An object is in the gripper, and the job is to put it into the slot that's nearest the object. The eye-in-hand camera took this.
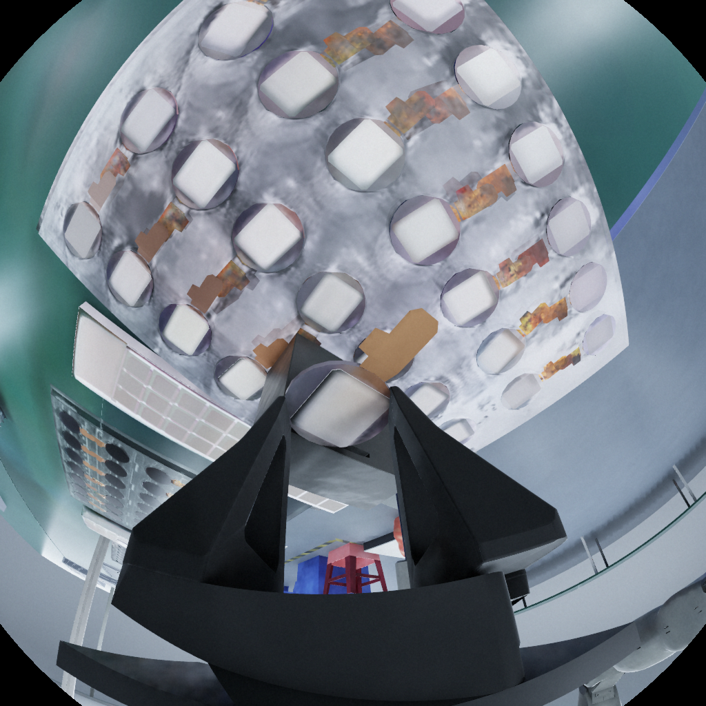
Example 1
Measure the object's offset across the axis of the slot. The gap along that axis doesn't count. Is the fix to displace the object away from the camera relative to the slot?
Yes
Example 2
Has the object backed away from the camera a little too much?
No
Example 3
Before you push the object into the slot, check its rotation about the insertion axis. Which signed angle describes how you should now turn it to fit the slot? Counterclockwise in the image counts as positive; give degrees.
+2°
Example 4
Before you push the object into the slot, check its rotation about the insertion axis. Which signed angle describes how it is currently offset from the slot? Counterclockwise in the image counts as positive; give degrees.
-2°
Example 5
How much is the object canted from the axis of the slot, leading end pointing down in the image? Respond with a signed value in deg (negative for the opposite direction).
2
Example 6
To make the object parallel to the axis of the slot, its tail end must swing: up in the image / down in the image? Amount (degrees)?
down, 2 deg
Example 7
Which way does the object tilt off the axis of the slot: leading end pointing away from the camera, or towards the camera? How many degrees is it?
0 deg
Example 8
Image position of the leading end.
(310, 439)
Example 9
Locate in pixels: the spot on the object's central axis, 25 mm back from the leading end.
(344, 402)
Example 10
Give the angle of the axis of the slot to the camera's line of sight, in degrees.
51 deg
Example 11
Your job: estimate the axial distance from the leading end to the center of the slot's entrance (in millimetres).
6.7 mm
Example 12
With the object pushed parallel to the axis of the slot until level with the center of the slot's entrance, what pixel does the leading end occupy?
(302, 447)
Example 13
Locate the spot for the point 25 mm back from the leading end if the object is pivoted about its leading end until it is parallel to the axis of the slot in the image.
(346, 404)
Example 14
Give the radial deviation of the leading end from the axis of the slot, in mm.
21.4 mm
